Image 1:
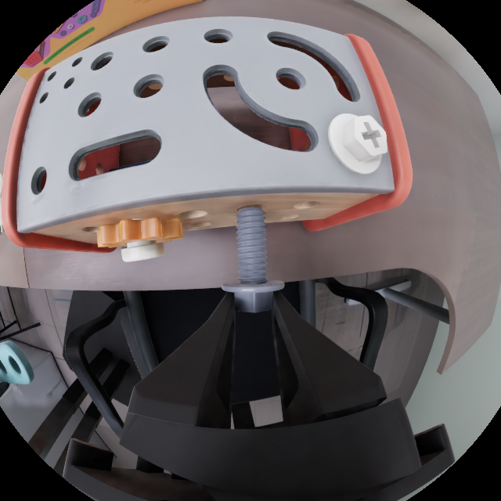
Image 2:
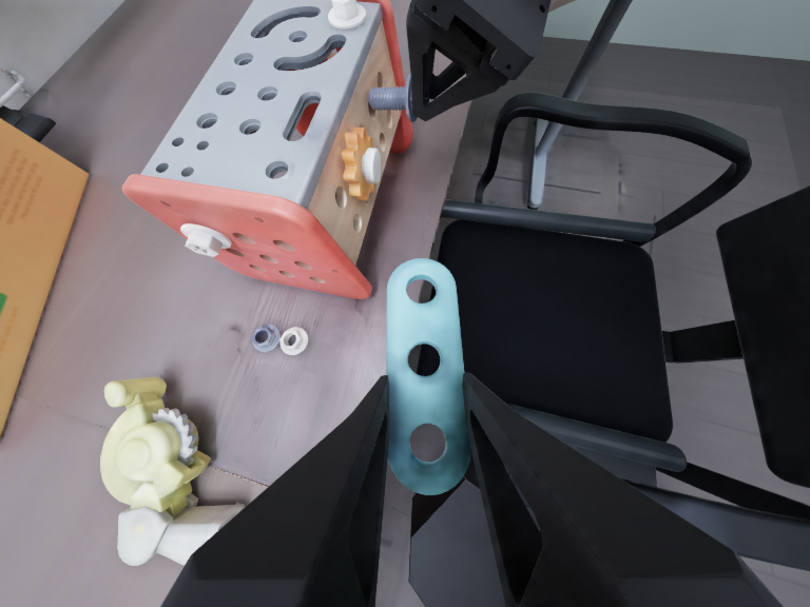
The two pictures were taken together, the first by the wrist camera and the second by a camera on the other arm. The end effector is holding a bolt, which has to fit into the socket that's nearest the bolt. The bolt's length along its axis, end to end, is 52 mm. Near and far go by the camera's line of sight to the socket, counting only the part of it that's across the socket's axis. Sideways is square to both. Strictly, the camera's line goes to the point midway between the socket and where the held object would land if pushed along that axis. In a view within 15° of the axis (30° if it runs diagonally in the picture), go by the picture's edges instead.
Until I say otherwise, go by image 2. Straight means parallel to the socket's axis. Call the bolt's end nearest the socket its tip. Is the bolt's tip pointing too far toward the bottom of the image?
No
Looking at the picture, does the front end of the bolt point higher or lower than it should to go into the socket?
higher
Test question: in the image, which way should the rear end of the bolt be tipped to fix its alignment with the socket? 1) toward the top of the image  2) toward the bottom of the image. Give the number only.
1
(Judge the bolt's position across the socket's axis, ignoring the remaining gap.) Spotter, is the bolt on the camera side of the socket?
Yes
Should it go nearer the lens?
No
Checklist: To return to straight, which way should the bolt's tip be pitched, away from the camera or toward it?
The tip should be pitched 4° toward the camera.
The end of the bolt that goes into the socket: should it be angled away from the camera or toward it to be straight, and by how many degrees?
Toward the camera, 4°
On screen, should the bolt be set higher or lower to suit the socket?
lower
